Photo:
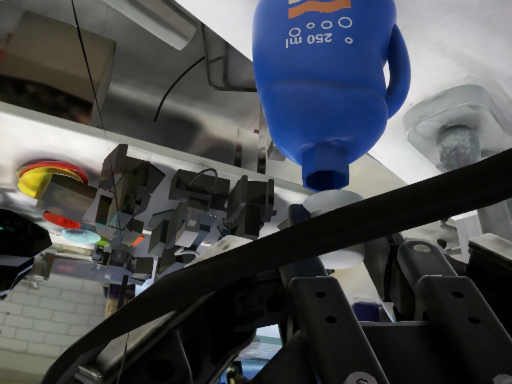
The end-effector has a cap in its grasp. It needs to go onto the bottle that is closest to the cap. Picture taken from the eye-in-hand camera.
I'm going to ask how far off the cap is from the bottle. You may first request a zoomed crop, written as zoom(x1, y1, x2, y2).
zoom(270, 160, 410, 300)
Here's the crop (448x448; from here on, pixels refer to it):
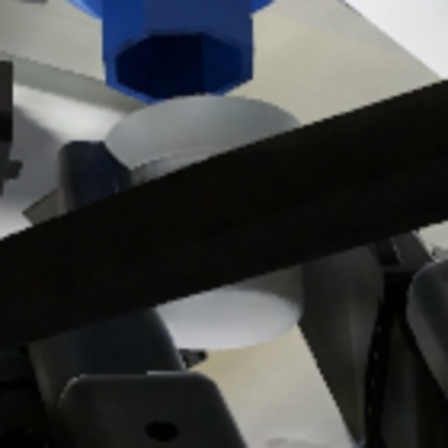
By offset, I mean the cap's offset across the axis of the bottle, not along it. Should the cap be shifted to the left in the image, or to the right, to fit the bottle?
It should be shifted to the left.
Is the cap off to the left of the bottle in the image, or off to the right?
It's off to the right.
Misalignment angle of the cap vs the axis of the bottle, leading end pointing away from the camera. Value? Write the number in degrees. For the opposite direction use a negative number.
1
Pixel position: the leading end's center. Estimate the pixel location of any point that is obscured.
[203, 143]
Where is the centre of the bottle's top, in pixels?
[178, 67]
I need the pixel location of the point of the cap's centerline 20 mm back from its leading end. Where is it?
[218, 294]
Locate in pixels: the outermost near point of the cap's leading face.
[201, 91]
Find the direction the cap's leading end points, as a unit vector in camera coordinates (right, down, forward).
[0.01, -0.86, 0.51]
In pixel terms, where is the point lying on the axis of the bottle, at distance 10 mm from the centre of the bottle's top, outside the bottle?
[181, 137]
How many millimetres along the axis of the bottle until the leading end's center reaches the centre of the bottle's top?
10.1 mm
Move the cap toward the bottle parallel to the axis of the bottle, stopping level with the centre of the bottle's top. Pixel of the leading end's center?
[199, 74]
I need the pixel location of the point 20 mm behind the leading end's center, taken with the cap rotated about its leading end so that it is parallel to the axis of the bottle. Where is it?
[211, 296]
